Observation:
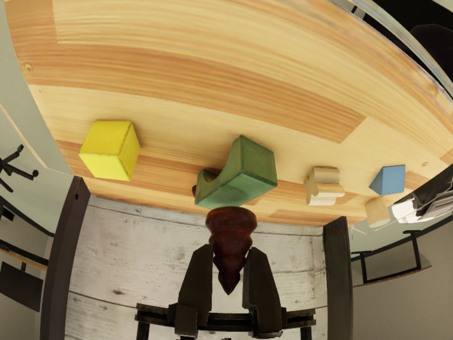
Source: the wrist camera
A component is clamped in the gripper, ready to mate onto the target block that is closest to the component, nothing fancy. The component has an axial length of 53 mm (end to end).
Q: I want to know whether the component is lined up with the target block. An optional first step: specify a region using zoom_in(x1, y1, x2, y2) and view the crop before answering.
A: zoom_in(110, 120, 300, 310)
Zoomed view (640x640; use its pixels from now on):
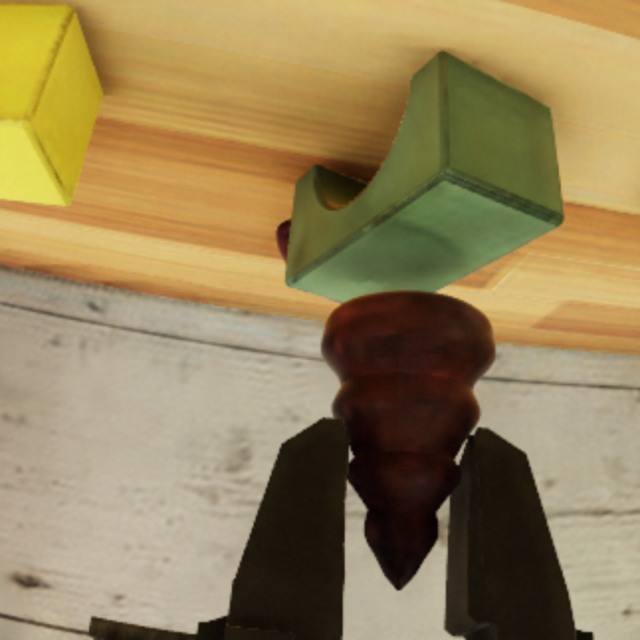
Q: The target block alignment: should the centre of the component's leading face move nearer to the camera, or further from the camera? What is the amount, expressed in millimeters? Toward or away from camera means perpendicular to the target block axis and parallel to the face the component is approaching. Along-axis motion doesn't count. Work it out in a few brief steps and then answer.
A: Leading end at (409, 314), target block at (411, 260)
Gap along the axis ≈ 12.9 mm
Pushed straight on, it lands at (410, 255)
Its miss has a component of 4.7 px nearer to the camera
Scale that way ≈ 2.13 px/mm
Offset = 4.7 / 2.13 = 2.2 mm
Final answer: 2.2 mm further
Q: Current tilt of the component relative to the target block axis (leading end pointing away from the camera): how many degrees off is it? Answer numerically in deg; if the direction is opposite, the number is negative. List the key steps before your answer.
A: If it were straight, the component would be seen about 69° from end-on
It's seen about 69° from end-on
Its tail end leans 69 - 69 = 0°
Final answer: 0
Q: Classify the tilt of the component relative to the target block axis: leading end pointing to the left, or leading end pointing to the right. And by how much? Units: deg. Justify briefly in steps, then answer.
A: Leading end at (409, 314)
50 mm back along its center line: (399, 575)
If it were straight, that would be at (402, 575)
The difference has a component of 3.0 px to the left
At about 5.76 px/mm, that's 3.0 / 5.76 = 0.5 mm
Its tail end leans asin(0.5 / 50) = 1° that way, so its leading end points to the right
Final answer: 1° right
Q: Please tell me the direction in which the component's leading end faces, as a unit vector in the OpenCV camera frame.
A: [0.04, -0.84, 0.53]
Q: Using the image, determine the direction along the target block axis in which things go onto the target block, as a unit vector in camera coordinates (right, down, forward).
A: [0.03, -0.84, 0.54]
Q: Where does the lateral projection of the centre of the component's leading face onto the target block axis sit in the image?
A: (410, 318)
